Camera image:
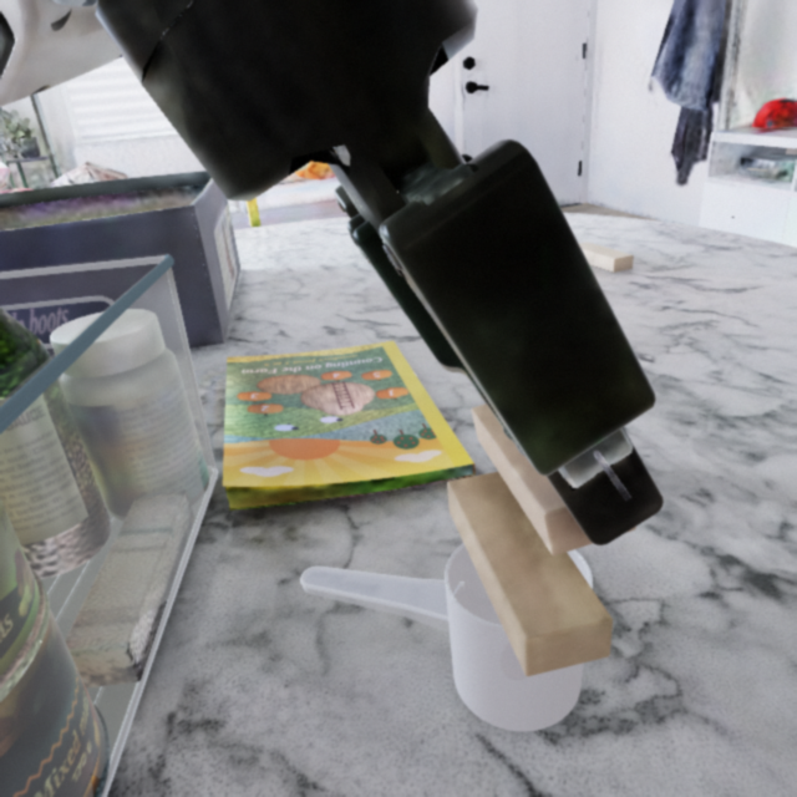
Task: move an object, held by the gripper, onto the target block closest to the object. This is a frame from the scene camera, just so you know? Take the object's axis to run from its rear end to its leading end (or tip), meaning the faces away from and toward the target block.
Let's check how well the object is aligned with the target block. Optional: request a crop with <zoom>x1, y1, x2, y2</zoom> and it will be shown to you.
<zoom>370, 340, 720, 690</zoom>
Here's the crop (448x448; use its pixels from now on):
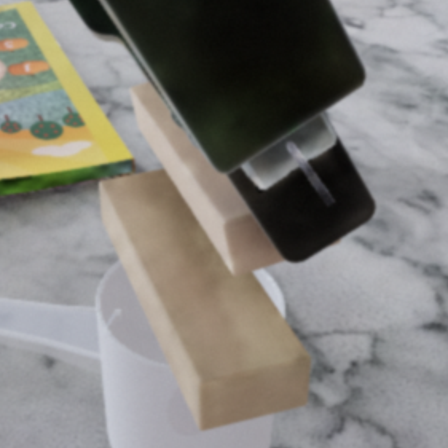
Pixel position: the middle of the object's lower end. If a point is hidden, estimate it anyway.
(223, 176)
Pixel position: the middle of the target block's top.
(188, 254)
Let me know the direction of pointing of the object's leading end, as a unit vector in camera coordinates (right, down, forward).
[0.26, 0.89, 0.39]
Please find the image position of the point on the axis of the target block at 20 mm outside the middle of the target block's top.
(188, 186)
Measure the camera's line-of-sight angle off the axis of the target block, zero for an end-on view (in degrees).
50
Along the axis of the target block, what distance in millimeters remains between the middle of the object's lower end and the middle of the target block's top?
11 mm
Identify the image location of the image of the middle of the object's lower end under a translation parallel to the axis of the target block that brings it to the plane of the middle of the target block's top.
(222, 211)
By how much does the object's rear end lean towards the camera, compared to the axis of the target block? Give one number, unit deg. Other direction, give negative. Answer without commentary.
-1
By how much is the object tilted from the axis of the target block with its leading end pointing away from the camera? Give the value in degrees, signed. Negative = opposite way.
-1
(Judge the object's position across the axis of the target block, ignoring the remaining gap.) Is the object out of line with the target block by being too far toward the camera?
No
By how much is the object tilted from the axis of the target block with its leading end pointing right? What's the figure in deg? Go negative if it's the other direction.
11
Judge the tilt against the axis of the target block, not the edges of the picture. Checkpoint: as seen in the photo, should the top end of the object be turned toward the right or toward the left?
right
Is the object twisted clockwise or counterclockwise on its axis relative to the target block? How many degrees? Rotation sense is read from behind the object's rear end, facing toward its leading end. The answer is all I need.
2° clockwise
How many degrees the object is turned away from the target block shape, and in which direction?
2° clockwise
